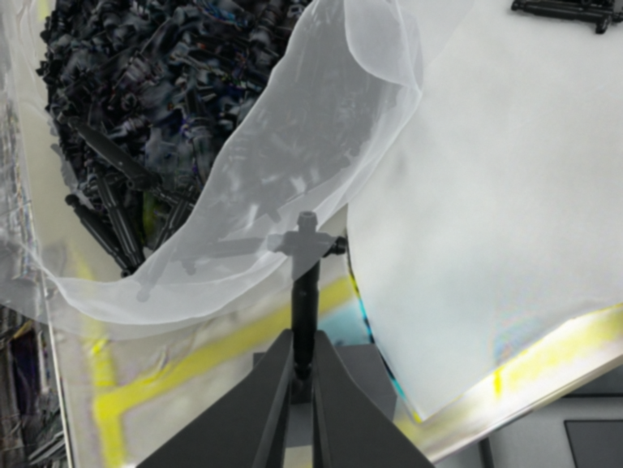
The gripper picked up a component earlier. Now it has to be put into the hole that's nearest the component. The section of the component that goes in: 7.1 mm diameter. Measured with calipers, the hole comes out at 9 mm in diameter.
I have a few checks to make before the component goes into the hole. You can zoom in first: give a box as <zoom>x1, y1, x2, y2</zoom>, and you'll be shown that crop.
<zoom>230, 300, 360, 430</zoom>
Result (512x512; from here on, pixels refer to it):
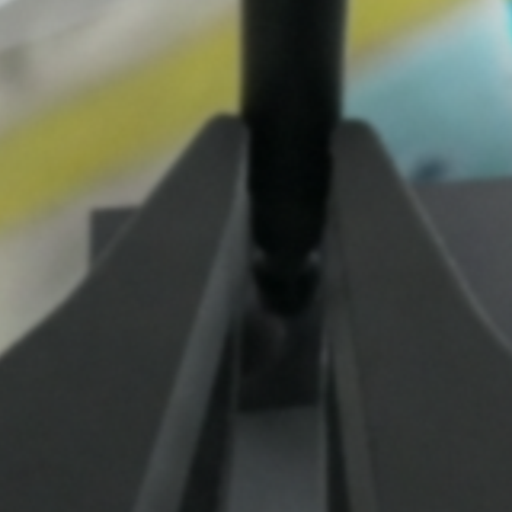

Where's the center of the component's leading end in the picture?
[285, 300]

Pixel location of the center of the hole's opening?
[229, 332]

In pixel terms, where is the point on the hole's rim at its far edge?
[230, 289]

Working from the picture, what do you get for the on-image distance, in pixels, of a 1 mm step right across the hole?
12.0

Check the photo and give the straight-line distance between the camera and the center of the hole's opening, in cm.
12.5 cm

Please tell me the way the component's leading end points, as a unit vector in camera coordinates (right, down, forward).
[-0.03, 0.91, 0.42]

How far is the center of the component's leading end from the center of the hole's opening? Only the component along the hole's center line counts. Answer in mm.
1.7 mm

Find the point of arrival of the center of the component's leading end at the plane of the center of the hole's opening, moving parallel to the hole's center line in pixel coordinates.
[285, 314]

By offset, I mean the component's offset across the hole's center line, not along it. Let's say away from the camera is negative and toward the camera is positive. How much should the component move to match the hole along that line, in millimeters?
+1.8 mm

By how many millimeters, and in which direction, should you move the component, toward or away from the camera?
1.8 mm toward the camera

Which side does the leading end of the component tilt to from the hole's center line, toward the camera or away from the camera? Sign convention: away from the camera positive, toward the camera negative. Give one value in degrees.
0

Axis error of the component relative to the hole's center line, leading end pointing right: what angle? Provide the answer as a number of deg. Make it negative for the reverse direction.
-1
